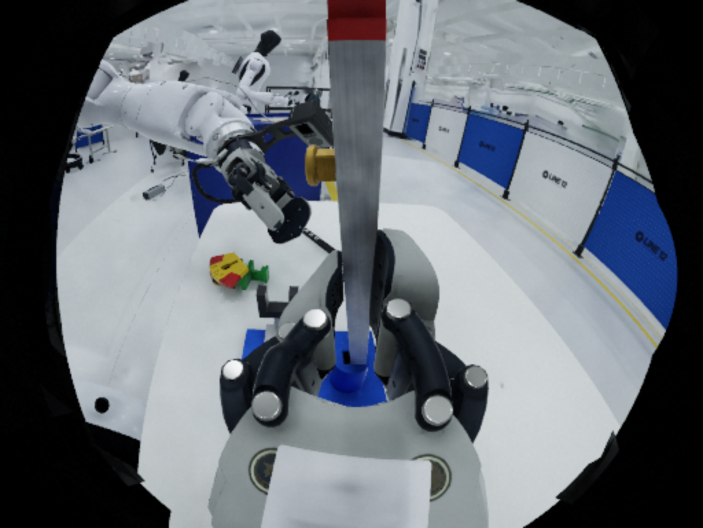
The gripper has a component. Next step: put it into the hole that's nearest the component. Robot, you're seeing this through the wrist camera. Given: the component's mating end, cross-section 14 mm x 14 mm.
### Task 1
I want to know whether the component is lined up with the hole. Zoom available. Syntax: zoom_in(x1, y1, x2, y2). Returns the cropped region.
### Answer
zoom_in(280, 270, 420, 410)
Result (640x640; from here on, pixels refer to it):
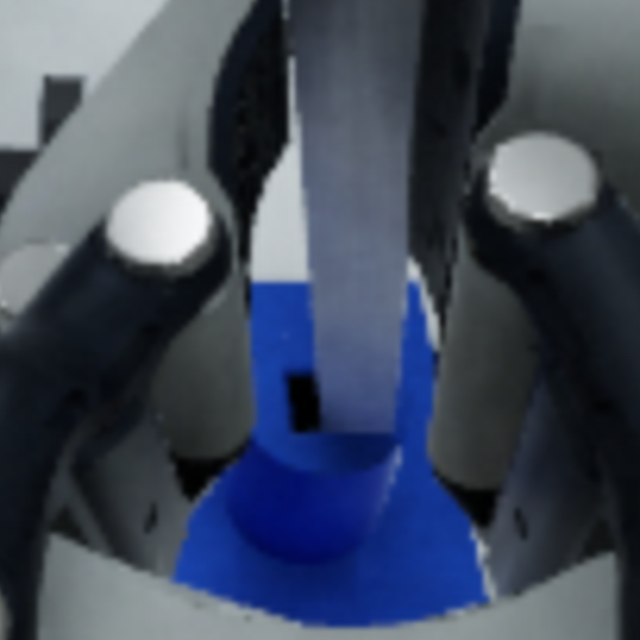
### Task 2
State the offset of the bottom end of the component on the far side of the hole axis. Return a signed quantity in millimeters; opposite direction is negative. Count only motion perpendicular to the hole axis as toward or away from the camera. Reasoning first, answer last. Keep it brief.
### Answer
Leading end at [358, 400], hole at [325, 399]
Gap along the axis ≈ 4.4 mm
Pushed straight in, it lands at [355, 412]
Its miss has a component of 5.4 px nearer to the camera
Scale that way ≈ 4.02 px/mm
Offset = 5.4 / 4.02 = 1.3 mm
Final answer: -1.3
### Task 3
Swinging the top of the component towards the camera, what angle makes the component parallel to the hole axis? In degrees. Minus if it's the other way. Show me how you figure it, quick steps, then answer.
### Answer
If it were straight, the component would be seen about 35° from end-on
It's seen about 18° from end-on
Its top leans 35 - 18 = 17° nearer to the camera, so its leading end points further from the camera
Final answer: -17
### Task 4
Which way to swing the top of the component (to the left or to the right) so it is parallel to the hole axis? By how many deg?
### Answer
right, 5 degrees
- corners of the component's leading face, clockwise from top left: [324, 366], [394, 368], [393, 434], [321, 432]
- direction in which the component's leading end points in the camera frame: [0.02, 0.62, 0.78]
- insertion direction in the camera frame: [-0.13, 0.80, 0.58]
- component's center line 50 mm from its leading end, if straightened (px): [401, 235]
